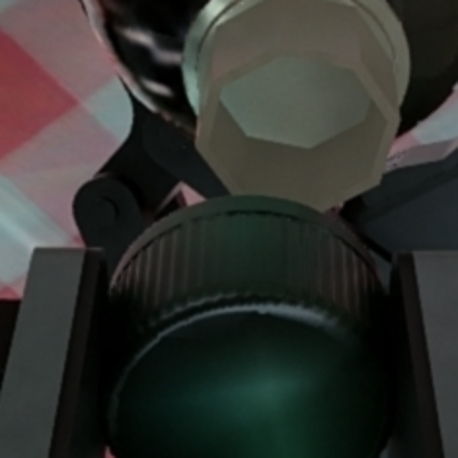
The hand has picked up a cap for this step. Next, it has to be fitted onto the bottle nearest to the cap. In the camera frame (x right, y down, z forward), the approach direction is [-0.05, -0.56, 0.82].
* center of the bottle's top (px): [297, 133]
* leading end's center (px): [248, 312]
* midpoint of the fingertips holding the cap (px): [249, 359]
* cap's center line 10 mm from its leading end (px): [247, 370]
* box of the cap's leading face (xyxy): [108, 193, 387, 420]
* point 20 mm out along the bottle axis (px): [299, 231]
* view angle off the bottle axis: 32°
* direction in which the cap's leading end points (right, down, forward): [-0.06, -0.51, 0.86]
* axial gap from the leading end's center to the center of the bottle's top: 26.5 mm
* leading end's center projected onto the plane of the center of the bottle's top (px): [252, 174]
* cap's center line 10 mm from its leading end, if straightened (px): [246, 374]
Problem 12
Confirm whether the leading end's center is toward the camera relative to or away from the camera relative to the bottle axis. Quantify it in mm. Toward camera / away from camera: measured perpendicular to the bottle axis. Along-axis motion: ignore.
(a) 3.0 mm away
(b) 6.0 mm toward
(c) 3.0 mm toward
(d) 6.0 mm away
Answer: d
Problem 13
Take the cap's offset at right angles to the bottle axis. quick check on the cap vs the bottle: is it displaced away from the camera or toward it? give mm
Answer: away from the camera, 6.0 mm
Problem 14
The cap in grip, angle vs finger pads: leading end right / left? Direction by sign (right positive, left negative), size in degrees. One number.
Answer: 0
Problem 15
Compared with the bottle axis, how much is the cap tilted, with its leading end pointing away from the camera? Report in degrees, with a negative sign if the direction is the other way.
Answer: 3
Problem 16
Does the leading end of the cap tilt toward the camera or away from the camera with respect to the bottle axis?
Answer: away
